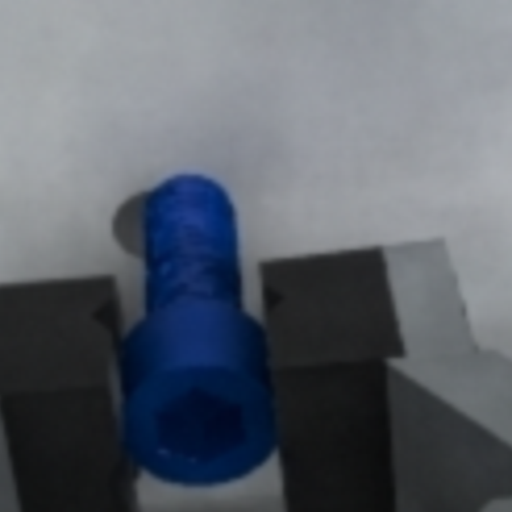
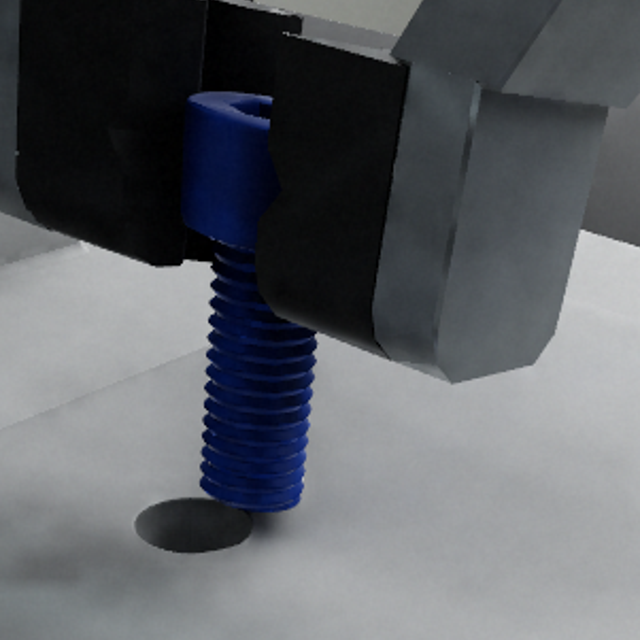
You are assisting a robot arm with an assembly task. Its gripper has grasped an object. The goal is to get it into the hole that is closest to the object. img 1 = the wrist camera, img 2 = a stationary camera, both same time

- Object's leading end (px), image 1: (189, 212)
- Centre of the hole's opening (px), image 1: (162, 227)
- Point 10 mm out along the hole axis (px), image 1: (163, 305)
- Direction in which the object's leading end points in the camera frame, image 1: [0.02, -0.55, 0.83]
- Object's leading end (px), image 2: (251, 492)
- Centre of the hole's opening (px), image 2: (193, 523)
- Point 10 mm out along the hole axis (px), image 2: (187, 405)
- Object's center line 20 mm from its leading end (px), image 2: (271, 236)
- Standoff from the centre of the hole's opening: 2.3 mm
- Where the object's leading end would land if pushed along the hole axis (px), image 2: (251, 518)
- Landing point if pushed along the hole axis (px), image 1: (188, 194)

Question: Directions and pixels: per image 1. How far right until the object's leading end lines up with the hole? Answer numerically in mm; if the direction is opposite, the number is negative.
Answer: -2.5

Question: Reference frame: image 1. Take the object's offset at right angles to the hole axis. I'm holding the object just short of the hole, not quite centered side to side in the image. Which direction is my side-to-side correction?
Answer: Leftward.

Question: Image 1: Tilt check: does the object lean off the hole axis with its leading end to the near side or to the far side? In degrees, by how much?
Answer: Far side, 7 degrees

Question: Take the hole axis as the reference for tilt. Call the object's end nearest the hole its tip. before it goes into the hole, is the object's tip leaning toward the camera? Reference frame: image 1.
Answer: no

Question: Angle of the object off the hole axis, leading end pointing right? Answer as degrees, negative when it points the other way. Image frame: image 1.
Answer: -1

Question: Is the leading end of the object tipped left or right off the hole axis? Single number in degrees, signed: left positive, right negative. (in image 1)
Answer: 1

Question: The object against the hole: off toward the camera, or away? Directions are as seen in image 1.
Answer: toward the camera

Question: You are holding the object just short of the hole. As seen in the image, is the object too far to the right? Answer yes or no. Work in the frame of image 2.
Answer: Yes

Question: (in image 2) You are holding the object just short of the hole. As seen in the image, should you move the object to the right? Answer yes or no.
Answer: No
